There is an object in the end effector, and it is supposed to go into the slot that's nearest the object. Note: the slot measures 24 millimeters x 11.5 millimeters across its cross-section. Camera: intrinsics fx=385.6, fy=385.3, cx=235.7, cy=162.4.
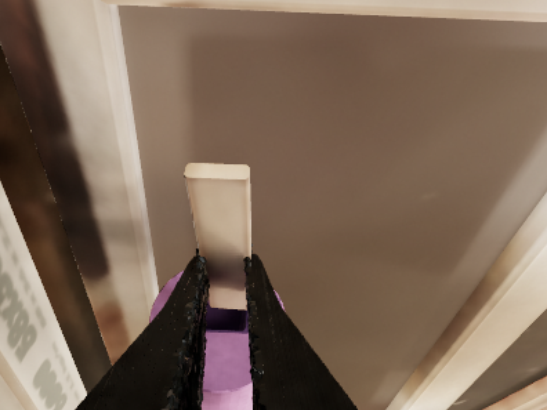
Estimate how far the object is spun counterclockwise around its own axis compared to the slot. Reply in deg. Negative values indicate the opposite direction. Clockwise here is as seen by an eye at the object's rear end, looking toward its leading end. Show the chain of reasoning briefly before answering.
Across its leading end, its midline runs from (209,300) to (252,303)
Matched to the slot, that would run from (209,302) to (252,302)
So it's rolled about 5° clockwise
Answer: -5
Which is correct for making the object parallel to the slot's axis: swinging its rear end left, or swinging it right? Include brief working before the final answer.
Leading end at (230,302)
50 mm back along its center line: (223,234)
If it were straight, that would be at (242,222)
The difference has a component of 16.6 px left
At about 2.94 px/mm, that's 16.6 / 2.94 = 5.6 mm
Its rear end leans asin(5.6 / 50) = 6° that way, so its leading end points right
Answer: Right
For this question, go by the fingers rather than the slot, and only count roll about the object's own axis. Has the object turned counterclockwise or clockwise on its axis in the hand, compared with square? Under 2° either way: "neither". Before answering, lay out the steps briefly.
Across its leading end, its midline runs from (209,300) to (252,303)
Square in the fingers, that would run from (209,302) to (252,301)
So it's rolled about 6° clockwise
Answer: Clockwise
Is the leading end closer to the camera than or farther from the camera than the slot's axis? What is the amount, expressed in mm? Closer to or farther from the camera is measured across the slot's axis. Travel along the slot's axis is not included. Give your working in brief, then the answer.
Leading end at (230,302), slot at (219,317)
Gap along the axis ≈ 11.7 mm
Pushed straight in, it lands at (228,317)
Its miss has a component of 1.9 px farther from the camera
Scale that way ≈ 2.1 px/mm
Offset = 1.9 / 2.1 = 0.9 mm
Answer: 0.9 mm farther
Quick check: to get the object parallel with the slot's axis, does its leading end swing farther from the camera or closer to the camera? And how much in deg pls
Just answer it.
7° closer
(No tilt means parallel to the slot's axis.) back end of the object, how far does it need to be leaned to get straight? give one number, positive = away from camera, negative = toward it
+7°
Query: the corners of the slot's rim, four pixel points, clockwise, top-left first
(193,304), (245,307), (246,331), (191,328)
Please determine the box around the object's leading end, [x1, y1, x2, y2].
[209, 295, 252, 309]
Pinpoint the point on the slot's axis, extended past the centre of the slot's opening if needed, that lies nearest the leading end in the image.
(220,302)
